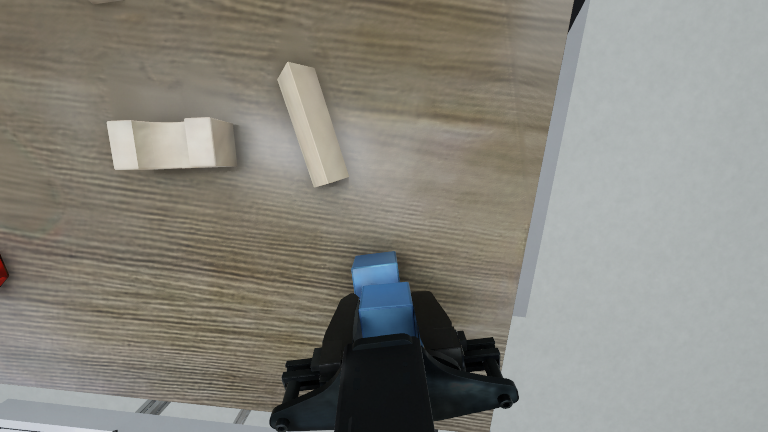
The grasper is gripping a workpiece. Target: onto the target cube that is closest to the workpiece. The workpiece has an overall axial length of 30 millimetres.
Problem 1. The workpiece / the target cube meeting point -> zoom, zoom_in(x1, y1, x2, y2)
zoom_in(310, 220, 460, 370)
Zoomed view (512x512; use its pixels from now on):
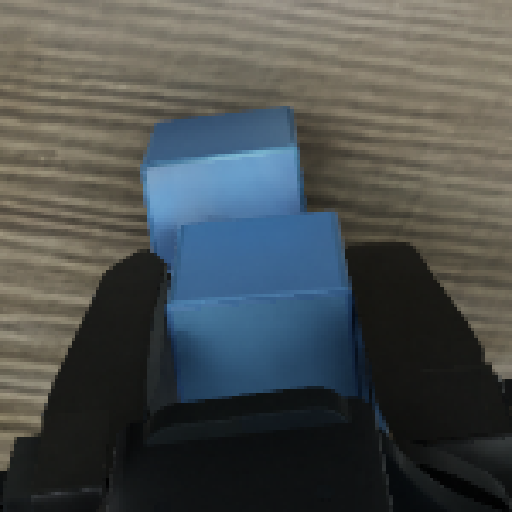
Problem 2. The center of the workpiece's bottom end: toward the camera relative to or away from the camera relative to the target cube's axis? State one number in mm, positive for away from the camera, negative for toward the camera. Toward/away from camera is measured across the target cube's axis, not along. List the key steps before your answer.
Leading end at (265, 286), target cube at (228, 232)
Gap along the axis ≈ 3.1 mm
Pushed straight on, it lands at (265, 278)
Its miss has a component of 45.7 px away from the camera
Scale that way ≈ 5.07 px/mm
Offset = 45.7 / 5.07 = 9.0 mm
Answer: +9.0
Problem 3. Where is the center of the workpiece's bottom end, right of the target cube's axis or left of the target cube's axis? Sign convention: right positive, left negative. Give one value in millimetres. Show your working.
Leading end at (265, 286), target cube at (228, 232)
Gap along the axis ≈ 3.1 mm
Pushed straight on, it lands at (265, 278)
Its miss has a component of 36.7 px right
Scale that way ≈ 5.34 px/mm
Offset = 36.7 / 5.34 = 6.9 mm
Answer: +6.9
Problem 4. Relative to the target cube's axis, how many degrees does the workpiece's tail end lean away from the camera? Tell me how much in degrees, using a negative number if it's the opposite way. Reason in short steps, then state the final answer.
If it were straight, the workpiece would be seen about 24° from end-on
It's seen about 28° from end-on
Its tail end leans 28 - 24 = 4° away from the camera, so its leading end points toward the camera
Answer: +4
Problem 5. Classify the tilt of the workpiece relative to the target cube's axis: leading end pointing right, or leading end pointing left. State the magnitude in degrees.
0°
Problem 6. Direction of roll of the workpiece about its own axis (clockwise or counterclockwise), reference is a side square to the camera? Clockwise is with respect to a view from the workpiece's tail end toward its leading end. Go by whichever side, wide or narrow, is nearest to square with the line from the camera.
counterclockwise
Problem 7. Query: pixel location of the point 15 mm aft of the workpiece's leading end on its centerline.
(266, 328)
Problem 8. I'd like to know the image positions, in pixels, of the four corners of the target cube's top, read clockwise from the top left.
(137, 164), (299, 144), (318, 299), (160, 318)
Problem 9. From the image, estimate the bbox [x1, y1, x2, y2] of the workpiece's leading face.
[177, 206, 351, 362]
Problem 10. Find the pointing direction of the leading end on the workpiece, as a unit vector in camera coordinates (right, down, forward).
[0.00, -0.22, 0.98]
